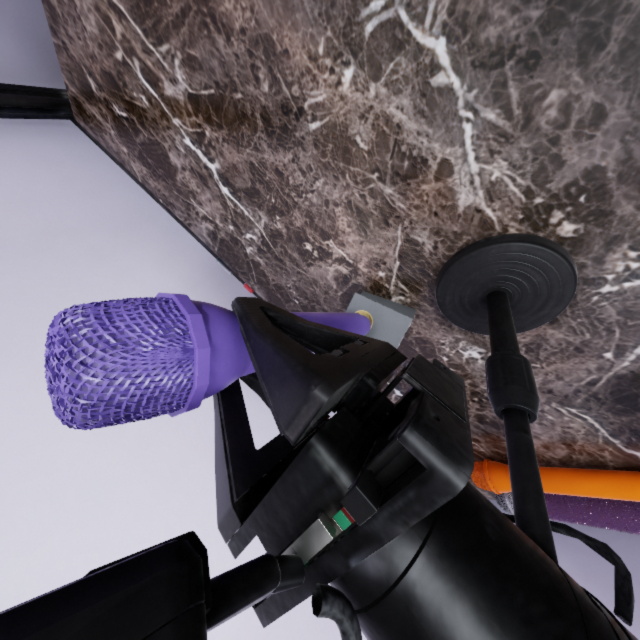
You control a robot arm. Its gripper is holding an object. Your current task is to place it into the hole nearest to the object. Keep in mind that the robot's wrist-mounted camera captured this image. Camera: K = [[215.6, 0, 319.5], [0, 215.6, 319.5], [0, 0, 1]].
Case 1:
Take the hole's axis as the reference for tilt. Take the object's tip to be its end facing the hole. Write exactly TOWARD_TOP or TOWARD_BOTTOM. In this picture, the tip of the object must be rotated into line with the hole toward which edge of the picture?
TOWARD_BOTTOM
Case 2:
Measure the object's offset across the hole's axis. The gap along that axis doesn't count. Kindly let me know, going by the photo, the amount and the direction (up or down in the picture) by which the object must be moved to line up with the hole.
Up, 4.6 mm
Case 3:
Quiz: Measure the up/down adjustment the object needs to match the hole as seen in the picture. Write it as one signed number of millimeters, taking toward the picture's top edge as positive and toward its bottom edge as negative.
+4.6 mm
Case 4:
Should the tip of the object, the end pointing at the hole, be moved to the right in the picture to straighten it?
No
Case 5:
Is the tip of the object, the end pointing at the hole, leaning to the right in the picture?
Yes
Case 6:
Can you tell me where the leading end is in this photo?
(361, 325)
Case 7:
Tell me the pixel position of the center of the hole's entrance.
(361, 321)
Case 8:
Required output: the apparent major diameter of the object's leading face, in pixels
20
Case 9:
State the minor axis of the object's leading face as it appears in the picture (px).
19
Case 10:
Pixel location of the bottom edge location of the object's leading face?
(361, 335)
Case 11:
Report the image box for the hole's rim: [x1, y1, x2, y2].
[350, 311, 372, 332]
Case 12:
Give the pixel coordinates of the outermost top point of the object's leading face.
(360, 315)
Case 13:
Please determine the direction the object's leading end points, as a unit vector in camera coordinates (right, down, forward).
[0.55, -0.04, 0.83]
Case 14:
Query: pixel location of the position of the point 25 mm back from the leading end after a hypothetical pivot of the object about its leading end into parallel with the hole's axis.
(356, 324)
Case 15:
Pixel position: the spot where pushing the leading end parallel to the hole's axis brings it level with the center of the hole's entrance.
(362, 325)
